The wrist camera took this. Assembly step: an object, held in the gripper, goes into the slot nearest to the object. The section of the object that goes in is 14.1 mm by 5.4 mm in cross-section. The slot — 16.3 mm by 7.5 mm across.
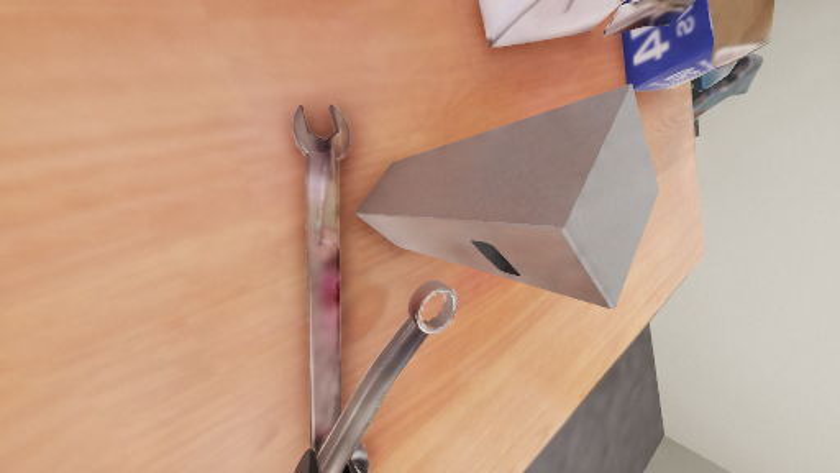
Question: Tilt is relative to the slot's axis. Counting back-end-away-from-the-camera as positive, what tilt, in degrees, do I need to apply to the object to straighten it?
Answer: -6.2 degrees
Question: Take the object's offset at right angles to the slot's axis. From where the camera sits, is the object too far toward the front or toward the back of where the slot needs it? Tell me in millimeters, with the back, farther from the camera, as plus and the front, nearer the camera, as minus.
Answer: +6 mm
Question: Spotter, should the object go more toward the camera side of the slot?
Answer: Yes
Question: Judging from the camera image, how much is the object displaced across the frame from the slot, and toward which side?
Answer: 8 mm toward the left
